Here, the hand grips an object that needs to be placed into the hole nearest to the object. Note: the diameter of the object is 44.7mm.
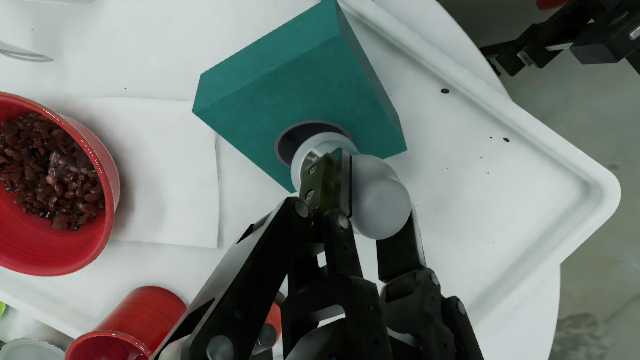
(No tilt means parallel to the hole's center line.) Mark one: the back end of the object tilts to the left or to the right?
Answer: right
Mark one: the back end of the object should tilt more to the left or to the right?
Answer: left
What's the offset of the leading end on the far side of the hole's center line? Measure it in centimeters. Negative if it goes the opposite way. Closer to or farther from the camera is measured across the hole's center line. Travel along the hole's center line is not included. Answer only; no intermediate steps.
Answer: -0.04
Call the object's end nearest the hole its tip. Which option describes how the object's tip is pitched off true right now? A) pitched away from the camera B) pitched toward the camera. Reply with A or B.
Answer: A
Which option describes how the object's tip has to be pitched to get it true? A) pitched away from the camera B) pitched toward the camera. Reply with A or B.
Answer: B
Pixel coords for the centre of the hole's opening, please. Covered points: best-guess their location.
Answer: [314, 148]
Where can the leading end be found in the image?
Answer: [325, 168]
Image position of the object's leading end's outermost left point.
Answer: [290, 174]
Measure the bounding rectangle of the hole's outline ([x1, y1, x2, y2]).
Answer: [278, 122, 350, 170]
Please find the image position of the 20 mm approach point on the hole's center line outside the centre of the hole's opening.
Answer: [315, 173]
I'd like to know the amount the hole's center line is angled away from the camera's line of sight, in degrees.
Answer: 49°
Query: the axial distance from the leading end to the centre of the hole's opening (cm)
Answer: 1.66 cm
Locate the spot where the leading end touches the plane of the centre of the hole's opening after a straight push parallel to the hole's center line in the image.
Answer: [324, 147]
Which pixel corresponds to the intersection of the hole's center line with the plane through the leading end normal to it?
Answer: [315, 169]
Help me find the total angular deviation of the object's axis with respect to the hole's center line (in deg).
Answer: 39°
